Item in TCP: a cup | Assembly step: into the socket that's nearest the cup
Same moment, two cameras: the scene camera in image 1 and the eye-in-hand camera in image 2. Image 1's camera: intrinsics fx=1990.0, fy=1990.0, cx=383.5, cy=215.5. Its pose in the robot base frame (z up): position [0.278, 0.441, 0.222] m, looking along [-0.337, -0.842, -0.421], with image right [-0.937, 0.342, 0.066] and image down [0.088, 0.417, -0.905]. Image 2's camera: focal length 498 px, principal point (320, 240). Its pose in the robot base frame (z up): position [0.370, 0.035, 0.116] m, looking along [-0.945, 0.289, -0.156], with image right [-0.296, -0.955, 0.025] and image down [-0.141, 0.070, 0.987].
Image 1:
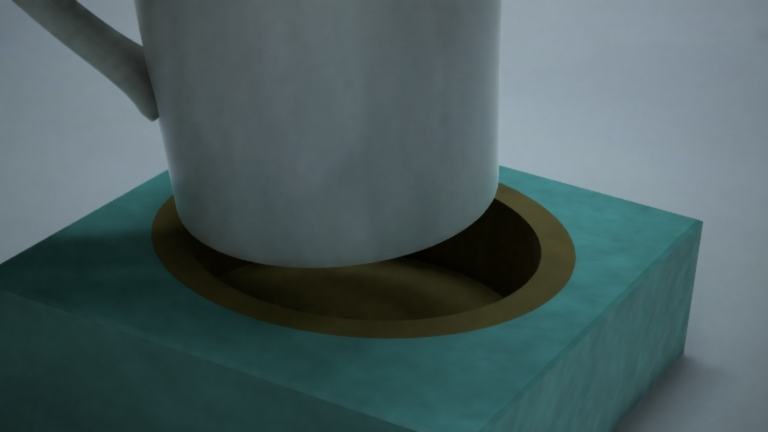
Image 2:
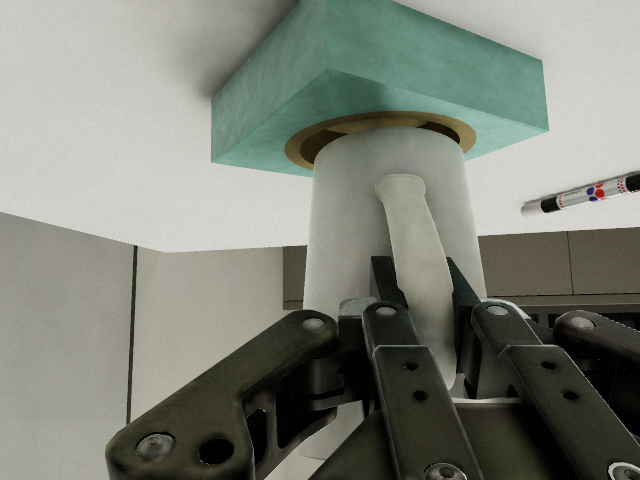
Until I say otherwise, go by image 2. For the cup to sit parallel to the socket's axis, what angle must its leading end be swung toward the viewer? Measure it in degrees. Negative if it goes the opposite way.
8
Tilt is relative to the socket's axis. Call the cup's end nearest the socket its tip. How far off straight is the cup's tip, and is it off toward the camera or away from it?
8°, away from the camera
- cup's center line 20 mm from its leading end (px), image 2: (388, 202)
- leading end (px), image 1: (337, 192)
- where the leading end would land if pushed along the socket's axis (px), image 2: (386, 145)
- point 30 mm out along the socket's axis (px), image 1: (373, 109)
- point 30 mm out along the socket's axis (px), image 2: (381, 209)
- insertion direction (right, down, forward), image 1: [-0.07, 0.90, 0.42]
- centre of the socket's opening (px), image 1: (364, 236)
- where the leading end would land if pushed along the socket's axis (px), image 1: (335, 229)
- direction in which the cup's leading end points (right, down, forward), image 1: [0.07, 0.89, 0.45]
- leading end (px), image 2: (387, 162)
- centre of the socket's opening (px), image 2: (378, 149)
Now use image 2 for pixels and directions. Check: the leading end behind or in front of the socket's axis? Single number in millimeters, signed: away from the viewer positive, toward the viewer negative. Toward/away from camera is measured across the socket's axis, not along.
-5.7
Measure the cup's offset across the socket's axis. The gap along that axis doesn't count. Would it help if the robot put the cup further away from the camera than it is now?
Yes
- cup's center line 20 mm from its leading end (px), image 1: (330, 109)
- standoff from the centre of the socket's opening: 8.8 mm
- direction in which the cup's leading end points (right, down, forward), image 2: [0.00, -0.96, 0.29]
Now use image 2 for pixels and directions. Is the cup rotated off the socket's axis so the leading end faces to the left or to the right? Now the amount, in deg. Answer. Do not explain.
1° right
